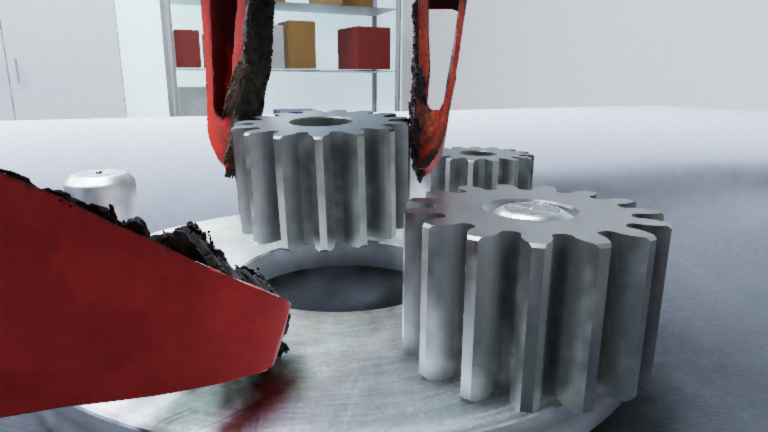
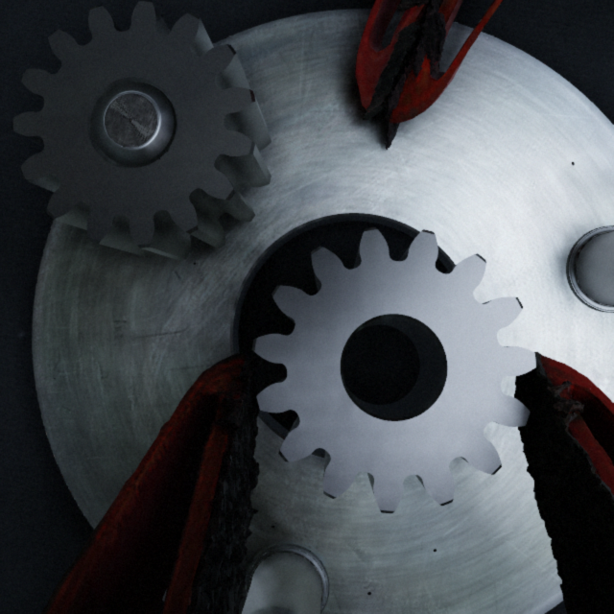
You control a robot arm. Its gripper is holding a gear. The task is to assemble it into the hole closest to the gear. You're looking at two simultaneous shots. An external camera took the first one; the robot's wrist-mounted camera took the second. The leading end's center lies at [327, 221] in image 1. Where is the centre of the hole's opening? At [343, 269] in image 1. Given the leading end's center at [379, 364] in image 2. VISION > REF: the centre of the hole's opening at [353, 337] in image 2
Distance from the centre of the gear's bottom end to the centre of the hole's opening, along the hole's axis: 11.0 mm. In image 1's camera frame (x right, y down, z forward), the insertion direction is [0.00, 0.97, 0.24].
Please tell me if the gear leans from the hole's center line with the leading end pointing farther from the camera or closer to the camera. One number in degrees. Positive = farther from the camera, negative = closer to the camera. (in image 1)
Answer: 4

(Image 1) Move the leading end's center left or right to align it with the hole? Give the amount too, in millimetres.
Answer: 3.8 mm right

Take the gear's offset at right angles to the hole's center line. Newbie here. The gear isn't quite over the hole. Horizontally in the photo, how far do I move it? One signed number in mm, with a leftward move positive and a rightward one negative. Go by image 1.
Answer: -3.8 mm

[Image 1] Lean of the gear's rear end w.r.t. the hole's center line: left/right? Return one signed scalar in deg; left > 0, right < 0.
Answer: 2

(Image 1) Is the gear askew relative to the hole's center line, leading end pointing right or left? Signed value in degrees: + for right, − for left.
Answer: 2

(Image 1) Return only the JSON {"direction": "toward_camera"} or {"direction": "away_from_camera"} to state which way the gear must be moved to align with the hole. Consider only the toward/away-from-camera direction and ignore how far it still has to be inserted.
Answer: {"direction": "toward_camera"}
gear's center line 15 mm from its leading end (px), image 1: [324, 163]
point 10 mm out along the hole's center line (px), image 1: [342, 230]
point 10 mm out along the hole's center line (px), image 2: [354, 339]
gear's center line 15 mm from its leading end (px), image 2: [387, 365]
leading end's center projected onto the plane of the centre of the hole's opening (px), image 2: [376, 359]
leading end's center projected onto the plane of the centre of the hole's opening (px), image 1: [327, 262]

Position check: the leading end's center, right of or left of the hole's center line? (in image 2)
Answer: right
